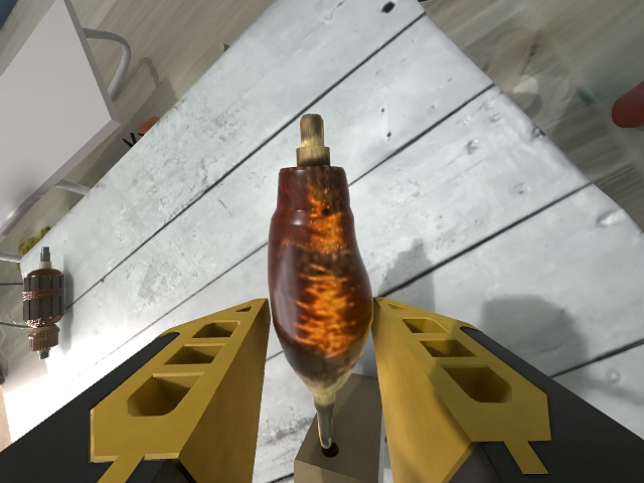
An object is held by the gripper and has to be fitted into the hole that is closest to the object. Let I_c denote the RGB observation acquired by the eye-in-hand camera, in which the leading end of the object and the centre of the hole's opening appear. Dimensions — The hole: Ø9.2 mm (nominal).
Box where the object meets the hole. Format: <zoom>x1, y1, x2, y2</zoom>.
<zoom>260, 373, 370, 483</zoom>
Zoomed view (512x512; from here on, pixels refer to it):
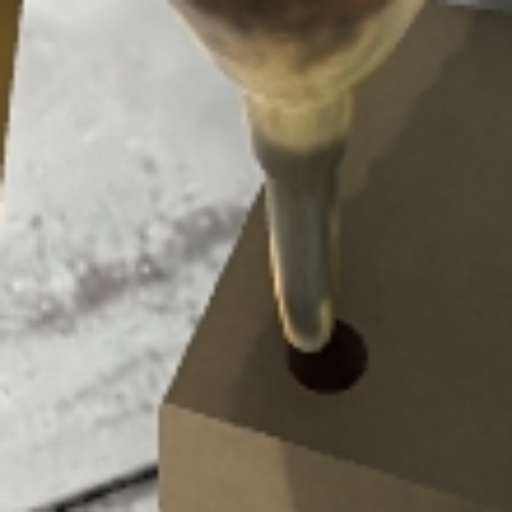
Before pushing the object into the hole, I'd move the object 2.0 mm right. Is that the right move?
No. Tilt the object's back end 19 degrees farther from the camera, pivoting on its leading end. Then make that move, and push it straight in.
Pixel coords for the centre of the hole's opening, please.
[327, 354]
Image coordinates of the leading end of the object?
[308, 325]
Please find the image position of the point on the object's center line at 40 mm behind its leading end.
[291, 49]
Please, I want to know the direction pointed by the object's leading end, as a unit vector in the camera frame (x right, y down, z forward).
[0.05, 0.96, 0.28]
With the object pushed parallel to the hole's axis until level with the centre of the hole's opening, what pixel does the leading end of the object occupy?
[309, 356]
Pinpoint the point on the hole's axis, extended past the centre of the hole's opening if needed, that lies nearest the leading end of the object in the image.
[326, 323]
